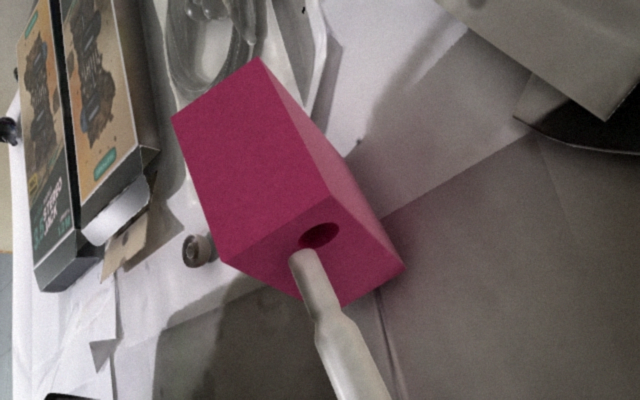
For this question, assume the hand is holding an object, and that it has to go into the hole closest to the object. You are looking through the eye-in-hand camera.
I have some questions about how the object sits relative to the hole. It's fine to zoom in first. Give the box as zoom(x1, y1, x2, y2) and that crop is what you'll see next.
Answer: zoom(180, 150, 390, 360)
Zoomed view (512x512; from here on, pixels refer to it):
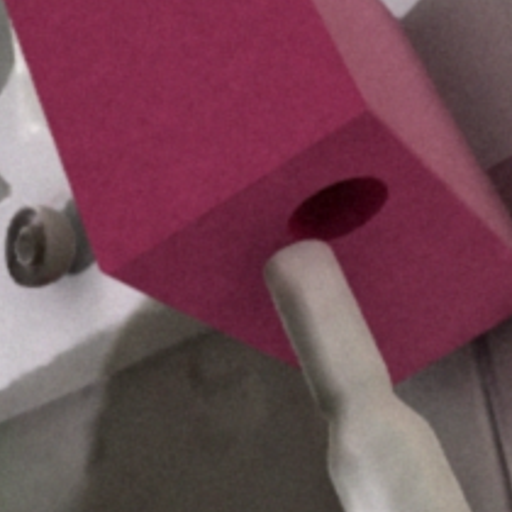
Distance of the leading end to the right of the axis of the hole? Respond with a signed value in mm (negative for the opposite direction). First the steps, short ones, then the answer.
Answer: Leading end at [295, 258], hole at [337, 211]
Gap along the axis ≈ 2.5 mm
Pushed straight in, it lands at [284, 234]
Its miss has a component of 58.5 px to the left
Scale that way ≈ 11.77 px/mm
Offset = 58.5 / 11.77 = 5.0 mm
Answer: -5.0
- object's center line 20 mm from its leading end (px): [390, 473]
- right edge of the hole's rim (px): [388, 187]
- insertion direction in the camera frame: [-0.39, -0.76, 0.52]
